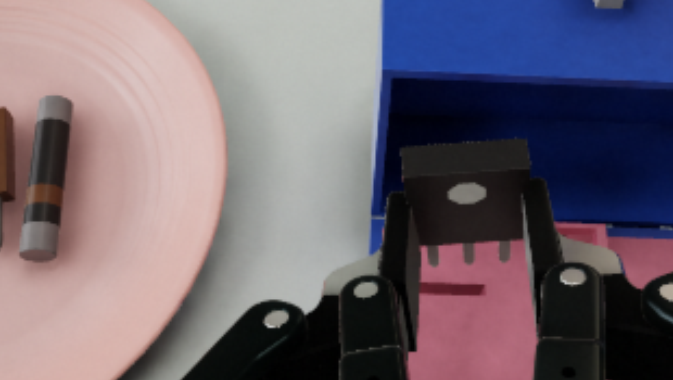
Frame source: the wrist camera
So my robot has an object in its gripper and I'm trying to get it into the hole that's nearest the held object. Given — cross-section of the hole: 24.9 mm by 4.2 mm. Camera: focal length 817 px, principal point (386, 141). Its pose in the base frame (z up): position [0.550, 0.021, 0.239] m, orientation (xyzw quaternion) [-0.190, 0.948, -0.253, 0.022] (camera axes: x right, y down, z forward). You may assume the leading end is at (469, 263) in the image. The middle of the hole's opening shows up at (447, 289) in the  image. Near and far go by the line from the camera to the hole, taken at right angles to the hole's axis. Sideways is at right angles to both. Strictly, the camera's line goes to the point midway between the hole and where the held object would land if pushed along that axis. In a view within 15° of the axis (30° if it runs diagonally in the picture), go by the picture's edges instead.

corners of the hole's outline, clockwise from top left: (410, 281), (485, 284), (485, 296), (410, 293)
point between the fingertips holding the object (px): (468, 213)
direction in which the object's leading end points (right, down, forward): [0.10, 0.59, 0.80]
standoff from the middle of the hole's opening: 35 mm
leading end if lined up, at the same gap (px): (462, 249)
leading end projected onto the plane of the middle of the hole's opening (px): (454, 301)
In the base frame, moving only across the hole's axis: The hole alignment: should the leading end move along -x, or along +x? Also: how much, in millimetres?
3 mm +x
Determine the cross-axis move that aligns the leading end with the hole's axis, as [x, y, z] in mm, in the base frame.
[3.3, -3.3, 0.0]
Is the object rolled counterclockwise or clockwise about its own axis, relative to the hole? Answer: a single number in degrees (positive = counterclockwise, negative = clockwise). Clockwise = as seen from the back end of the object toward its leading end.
+2.3
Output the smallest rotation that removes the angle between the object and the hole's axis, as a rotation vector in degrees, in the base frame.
[-3, -11, 0]
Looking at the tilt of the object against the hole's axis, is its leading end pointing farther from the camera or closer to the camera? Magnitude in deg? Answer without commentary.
3.0 degrees closer
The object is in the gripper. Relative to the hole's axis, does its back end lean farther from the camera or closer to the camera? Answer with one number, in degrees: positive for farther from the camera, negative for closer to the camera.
+3.0
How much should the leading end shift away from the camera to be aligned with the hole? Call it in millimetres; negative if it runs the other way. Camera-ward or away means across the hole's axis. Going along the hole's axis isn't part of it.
+3
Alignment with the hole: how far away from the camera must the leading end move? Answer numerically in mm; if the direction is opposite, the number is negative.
+3
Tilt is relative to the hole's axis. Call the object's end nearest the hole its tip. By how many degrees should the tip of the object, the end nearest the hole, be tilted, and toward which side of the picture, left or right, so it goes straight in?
10.8° to the left
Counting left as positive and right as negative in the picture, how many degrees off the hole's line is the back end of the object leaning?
10.8°
